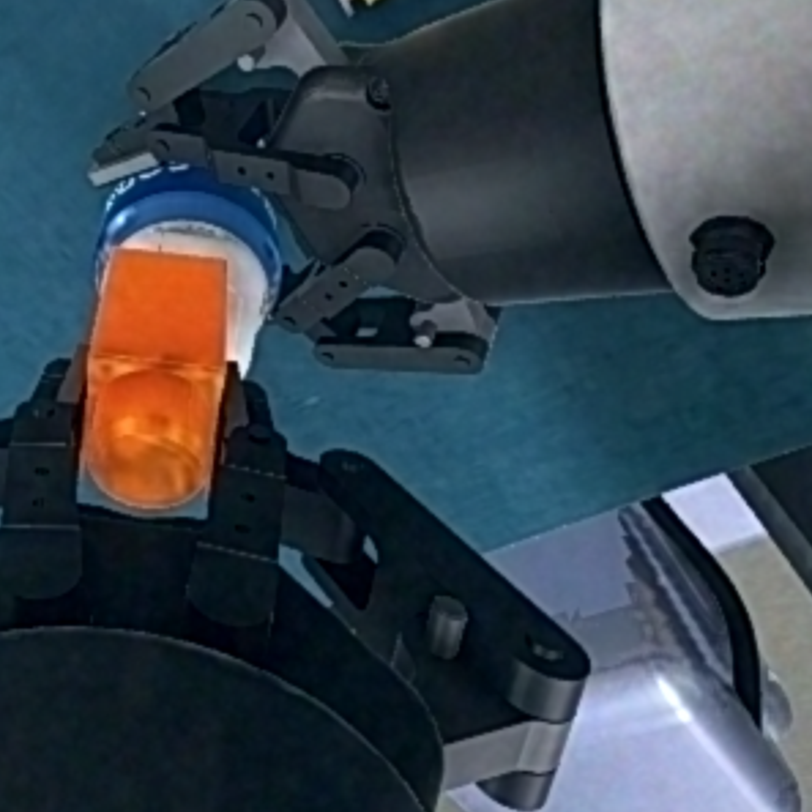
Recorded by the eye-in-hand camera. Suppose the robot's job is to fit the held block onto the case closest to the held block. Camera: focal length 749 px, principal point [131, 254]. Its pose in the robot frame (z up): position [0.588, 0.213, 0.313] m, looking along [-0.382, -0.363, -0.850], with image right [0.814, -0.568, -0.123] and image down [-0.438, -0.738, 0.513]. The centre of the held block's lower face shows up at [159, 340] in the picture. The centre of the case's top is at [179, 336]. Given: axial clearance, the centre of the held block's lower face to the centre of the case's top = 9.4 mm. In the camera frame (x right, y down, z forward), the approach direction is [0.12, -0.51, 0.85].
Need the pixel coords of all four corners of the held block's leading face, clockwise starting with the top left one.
[112, 244], [226, 257], [199, 421], [102, 409]

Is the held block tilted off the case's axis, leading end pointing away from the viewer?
No

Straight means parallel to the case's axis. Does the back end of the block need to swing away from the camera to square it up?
No

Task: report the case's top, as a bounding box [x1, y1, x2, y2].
[118, 270, 248, 396]

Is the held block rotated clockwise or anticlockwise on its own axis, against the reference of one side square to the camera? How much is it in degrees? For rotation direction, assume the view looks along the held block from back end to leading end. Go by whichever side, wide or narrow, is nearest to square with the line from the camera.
0°

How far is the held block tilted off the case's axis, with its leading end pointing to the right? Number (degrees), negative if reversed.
-1

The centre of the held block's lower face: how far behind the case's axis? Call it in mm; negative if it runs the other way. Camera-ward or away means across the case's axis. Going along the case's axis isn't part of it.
-4.8

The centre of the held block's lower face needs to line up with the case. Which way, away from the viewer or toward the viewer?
Away

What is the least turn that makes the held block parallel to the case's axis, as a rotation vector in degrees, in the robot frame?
[-4, 1, 0]

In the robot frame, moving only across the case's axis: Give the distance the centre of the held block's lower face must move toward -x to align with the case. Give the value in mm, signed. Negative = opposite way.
-1.3

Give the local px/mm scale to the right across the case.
3.4

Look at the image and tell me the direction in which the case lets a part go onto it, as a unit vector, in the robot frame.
[0.00, 0.00, -1.00]

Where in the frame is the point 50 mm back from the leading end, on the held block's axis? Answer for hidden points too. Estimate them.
[142, 487]

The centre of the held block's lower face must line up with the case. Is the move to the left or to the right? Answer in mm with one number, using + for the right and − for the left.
5.6

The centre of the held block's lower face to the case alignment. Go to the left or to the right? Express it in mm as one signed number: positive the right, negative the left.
5.6
